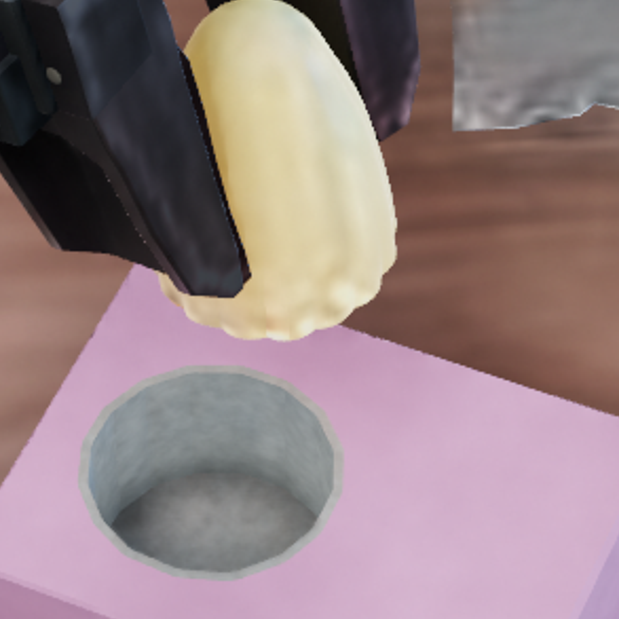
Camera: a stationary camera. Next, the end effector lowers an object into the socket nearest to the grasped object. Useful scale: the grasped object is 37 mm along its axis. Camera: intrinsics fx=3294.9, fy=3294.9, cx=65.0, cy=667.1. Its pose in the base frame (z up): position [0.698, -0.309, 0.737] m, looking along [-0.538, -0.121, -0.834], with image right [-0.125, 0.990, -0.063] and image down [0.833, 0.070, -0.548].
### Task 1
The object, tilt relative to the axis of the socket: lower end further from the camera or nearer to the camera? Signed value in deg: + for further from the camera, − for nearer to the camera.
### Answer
-3.9

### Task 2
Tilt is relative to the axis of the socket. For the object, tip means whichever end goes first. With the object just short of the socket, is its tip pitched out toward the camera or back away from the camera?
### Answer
Out toward the camera

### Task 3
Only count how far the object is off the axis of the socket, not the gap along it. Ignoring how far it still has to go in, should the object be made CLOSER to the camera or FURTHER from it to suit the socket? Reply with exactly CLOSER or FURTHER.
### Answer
CLOSER

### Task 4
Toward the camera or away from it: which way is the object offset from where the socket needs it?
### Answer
Away

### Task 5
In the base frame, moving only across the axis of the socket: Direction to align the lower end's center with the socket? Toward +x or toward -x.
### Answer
+x

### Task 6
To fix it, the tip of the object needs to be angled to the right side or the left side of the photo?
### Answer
It needs to be angled to the left side.

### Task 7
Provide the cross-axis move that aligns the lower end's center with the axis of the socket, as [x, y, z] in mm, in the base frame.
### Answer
[13.3, -7.2, 0.0]

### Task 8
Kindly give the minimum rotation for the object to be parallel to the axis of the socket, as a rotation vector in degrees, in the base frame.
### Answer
[-3, 3, 0]

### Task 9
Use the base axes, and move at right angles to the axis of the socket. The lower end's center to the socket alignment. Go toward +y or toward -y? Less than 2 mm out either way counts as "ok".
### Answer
-y

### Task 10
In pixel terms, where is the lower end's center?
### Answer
(273, 251)

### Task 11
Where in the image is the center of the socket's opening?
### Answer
(210, 470)

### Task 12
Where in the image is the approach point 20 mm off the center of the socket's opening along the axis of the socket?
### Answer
(206, 374)

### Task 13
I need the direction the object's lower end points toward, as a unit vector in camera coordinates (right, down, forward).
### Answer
[0.12, 0.60, 0.79]

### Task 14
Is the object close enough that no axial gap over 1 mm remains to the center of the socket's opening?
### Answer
No

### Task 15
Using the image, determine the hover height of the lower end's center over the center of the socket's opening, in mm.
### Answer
28.5 mm

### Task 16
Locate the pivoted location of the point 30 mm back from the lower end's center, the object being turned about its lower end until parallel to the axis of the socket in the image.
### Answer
(270, 84)

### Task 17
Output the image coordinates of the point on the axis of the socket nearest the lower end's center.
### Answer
(204, 331)

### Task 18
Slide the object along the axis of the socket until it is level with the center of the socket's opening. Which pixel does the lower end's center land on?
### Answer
(275, 393)
